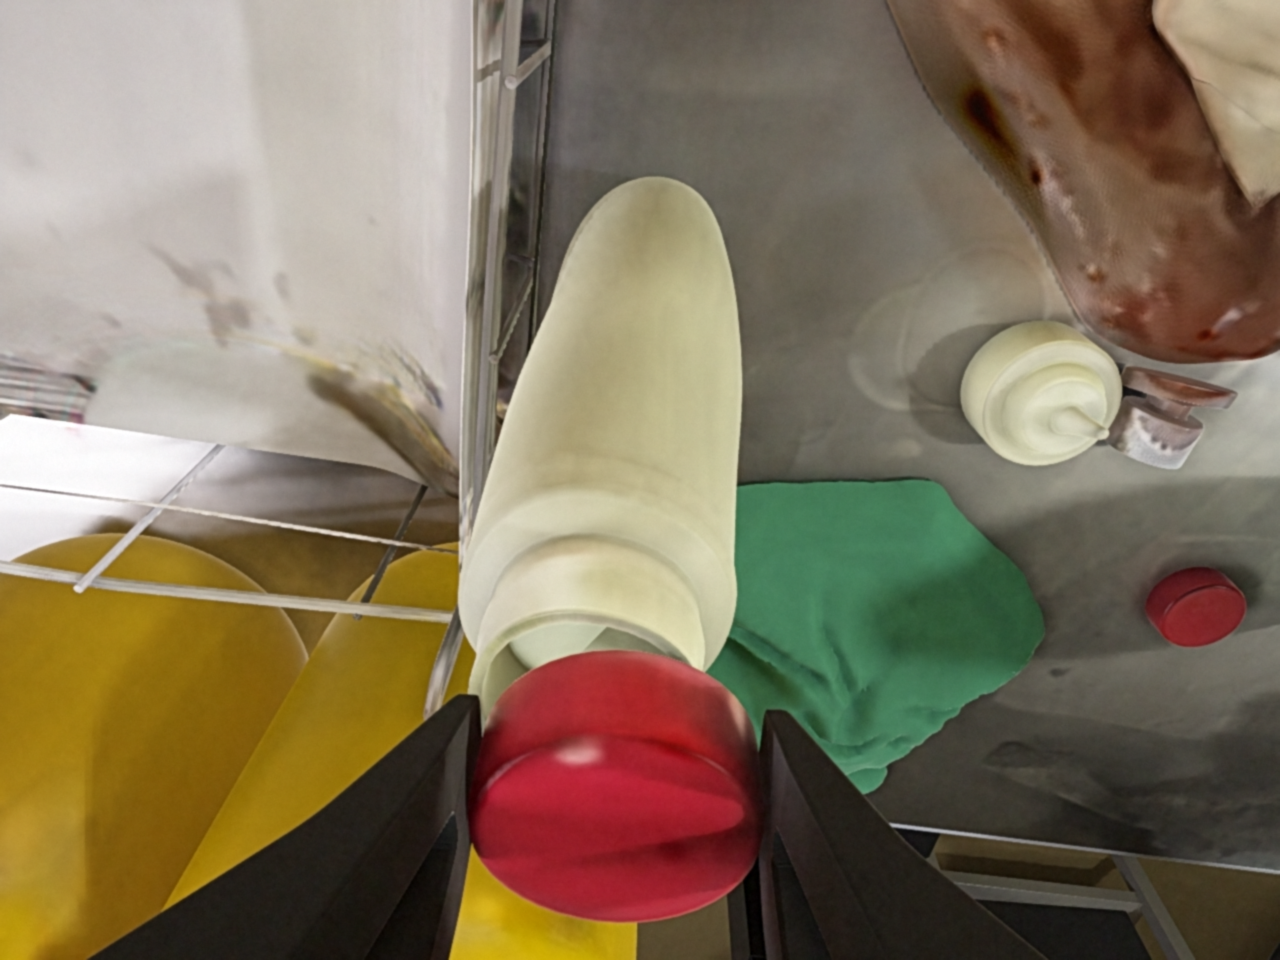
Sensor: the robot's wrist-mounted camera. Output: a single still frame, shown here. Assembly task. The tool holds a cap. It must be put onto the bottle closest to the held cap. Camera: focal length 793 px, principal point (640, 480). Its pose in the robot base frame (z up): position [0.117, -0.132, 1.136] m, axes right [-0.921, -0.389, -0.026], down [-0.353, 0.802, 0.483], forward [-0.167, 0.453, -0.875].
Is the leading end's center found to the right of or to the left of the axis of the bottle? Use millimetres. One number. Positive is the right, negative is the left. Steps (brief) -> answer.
Leading end at (620, 752), bottle at (584, 705)
Gap along the axis ≈ 2.3 mm
Pushed straight on, it lands at (620, 739)
Its miss has a component of 39.5 px to the right
Scale that way ≈ 7.09 px/mm
Offset = 39.5 / 7.09 = 5.6 mm
Answer: 5.6
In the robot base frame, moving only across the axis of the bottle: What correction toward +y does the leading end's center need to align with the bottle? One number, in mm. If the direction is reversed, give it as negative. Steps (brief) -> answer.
Move to the right ≈ -5.6 mm, along [-0.95, -0.31, 0.00]
Move further from the camera ≈ -6.0 mm, along [-0.31, 0.95, 0.00]
y: -5.6 × -0.31 + -6.0 × 0.95 = -4.0 mm
Answer: -4.0
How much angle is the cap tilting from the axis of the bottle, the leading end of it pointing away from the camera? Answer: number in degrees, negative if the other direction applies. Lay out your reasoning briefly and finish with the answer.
Leading end at (620, 752)
10 mm back along its center line: (616, 814)
If it were straight, that would be at (616, 813)
The difference has a component of 0.9 px further from the camera
At about 5.2 px/mm, that's 0.9 / 5.2 = 0.2 mm
Its back end leans asin(0.2 / 10) = 1° that way, so its leading end points nearer to the camera
Answer: -1
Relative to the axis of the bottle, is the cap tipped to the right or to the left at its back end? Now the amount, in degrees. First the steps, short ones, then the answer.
Leading end at (620, 752)
10 mm back along its center line: (616, 814)
If it were straight, that would be at (616, 813)
The difference has a component of 0.1 px to the left
At about 7.73 px/mm, that's 0.1 / 7.73 = 0.0 mm
Its back end leans asin(0.0 / 10) = 0° that way
Answer: 0 degrees
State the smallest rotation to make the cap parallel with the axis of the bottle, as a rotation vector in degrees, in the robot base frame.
[1, 0, 0]
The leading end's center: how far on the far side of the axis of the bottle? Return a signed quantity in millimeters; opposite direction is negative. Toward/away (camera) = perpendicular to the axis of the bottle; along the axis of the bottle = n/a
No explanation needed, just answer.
6.0
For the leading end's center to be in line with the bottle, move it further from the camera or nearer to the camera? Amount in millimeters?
Nearer, 6.0 mm
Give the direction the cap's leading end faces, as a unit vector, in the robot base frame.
[0.00, -0.02, -1.00]
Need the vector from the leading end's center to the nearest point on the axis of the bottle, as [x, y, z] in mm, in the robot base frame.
[7.2, -4.0, 0.0]
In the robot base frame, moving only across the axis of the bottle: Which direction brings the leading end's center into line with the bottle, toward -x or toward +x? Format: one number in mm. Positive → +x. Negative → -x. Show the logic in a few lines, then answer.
Move to the right ≈ -5.6 mm, along [-0.95, -0.31, 0.00]
Move further from the camera ≈ -6.0 mm, along [-0.31, 0.95, 0.00]
x: -5.6 × -0.95 + -6.0 × -0.31 = 7.2 mm
Answer: 7.2
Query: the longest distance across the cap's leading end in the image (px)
273 px
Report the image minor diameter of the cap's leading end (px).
190 px
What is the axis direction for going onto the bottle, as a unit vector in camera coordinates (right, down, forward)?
[0.03, -0.48, 0.88]
